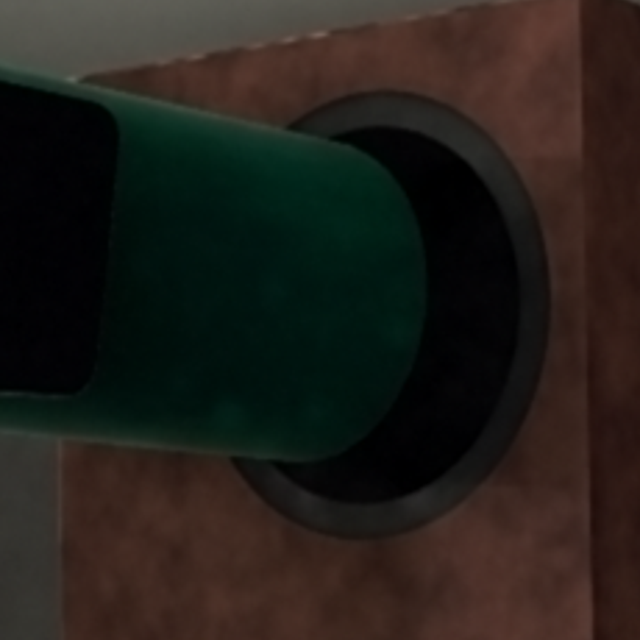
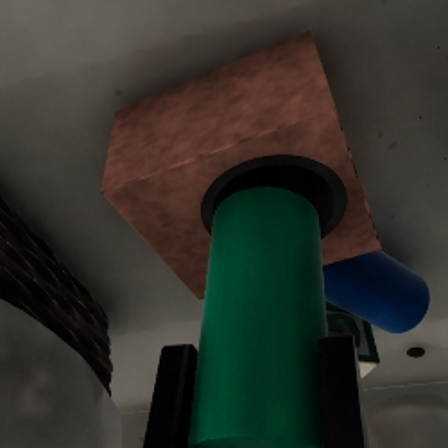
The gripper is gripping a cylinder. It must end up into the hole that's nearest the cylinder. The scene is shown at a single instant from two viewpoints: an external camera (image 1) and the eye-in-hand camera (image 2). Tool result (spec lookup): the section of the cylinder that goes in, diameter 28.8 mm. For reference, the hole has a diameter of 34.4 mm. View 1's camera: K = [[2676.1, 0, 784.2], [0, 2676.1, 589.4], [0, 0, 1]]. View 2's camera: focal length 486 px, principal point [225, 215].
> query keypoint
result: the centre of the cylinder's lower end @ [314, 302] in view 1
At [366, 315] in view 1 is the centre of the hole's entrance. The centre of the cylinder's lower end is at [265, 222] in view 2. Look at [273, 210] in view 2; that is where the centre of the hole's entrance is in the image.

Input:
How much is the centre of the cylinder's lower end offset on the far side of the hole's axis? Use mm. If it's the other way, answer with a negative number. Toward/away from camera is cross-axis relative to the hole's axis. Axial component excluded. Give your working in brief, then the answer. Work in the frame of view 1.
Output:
View 1: leading end at [314, 302], hole at [366, 315]
View 2: leading end at [265, 222], hole at [273, 210]
Let g be the gap along the axis, d the offset away from view 1's camera, and s the offset downward in view 1
s ≈ -0.3 mm
In view 1 it looks 4.7 mm out along the axis: 0.64 g + 0.77 d = 4.7
In view 2 it looks -2.6 mm across the axis (right is positive): -1.0 d + 0.02 s = -2.6
Solving: g = 4.2 mm, d = 2.6 mm
=> 2.6
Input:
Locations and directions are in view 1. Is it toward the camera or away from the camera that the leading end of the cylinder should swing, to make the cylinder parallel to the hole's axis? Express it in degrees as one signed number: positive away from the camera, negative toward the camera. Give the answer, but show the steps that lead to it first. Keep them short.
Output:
Leading end at [314, 302]
20 mm back along its center line: [138, 272]
If it were straight, that would be at [157, 276]
The difference has a component of 20.4 px away from the camera
At about 8.87 px/mm, that's 20.4 / 8.87 = 2.3 mm
Its rear end leans asin(2.3 / 20) = 7° that way, so its leading end points toward the camera
=> 7
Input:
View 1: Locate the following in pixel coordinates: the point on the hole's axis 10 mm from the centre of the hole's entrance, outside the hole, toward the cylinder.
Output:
[293, 303]
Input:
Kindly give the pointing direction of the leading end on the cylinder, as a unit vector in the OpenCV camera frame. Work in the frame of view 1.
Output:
[0.59, 0.04, 0.80]
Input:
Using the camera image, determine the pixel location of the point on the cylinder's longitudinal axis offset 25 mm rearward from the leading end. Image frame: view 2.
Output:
[263, 302]
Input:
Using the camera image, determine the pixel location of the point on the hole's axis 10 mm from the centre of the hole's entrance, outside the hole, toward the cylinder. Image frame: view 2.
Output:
[277, 238]
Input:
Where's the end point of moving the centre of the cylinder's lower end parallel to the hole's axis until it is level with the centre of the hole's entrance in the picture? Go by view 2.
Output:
[264, 211]
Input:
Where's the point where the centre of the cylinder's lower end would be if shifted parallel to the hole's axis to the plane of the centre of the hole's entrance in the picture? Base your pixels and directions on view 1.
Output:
[344, 308]
